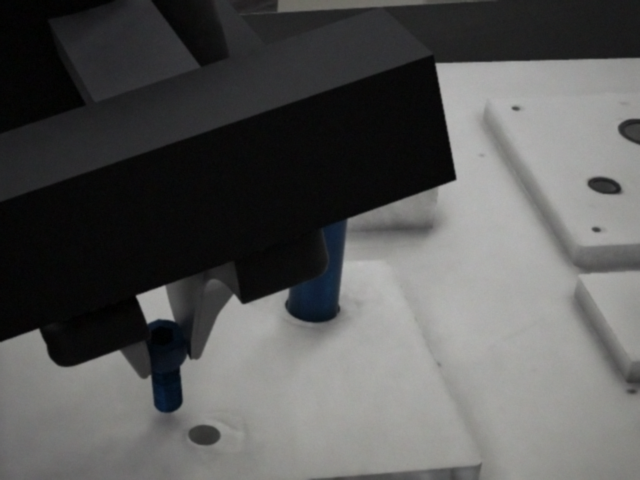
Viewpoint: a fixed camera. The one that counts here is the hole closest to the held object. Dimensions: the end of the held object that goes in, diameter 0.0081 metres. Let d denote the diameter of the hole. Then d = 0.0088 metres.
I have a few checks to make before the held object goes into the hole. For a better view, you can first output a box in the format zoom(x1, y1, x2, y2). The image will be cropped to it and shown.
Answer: zoom(80, 290, 250, 460)
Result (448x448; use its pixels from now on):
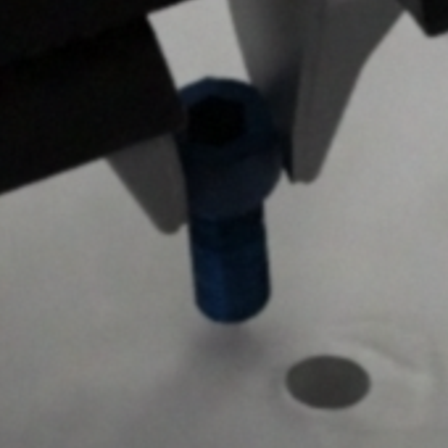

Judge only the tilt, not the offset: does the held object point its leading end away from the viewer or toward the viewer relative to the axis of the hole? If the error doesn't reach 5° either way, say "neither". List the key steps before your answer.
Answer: If it were straight, the held object would be seen about 52° from end-on
It's seen about 40° from end-on
Its tail end leans 52 - 40 = 12° toward the viewer, so its leading end points away from the viewer
So: Away

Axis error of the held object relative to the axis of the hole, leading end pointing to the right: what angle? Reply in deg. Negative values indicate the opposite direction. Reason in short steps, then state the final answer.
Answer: Leading end at (233, 297)
20 mm back along its center line: (221, 174)
If it were straight, that would be at (240, 146)
The difference has a component of 17.5 px to the left
At about 9.61 px/mm, that's 17.5 / 9.61 = 1.8 mm
Its tail end leans asin(1.8 / 20) = 5° that way, so its leading end points to the right
So: 5

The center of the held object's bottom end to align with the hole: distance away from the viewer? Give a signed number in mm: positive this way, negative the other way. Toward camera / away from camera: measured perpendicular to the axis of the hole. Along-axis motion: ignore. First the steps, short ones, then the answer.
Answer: Leading end at (233, 297), hole at (328, 381)
Gap along the axis ≈ 4.6 mm
Pushed straight in, it lands at (232, 331)
Its miss has a component of 45.4 px away from the viewer
Scale that way ≈ 5.87 px/mm
Offset = 45.4 / 5.87 = 7.7 mm
So: -7.7

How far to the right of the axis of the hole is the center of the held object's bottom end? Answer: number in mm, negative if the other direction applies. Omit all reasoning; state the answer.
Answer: -10.5

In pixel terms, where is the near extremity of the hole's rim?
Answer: (327, 408)

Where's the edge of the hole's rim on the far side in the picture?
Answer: (329, 355)
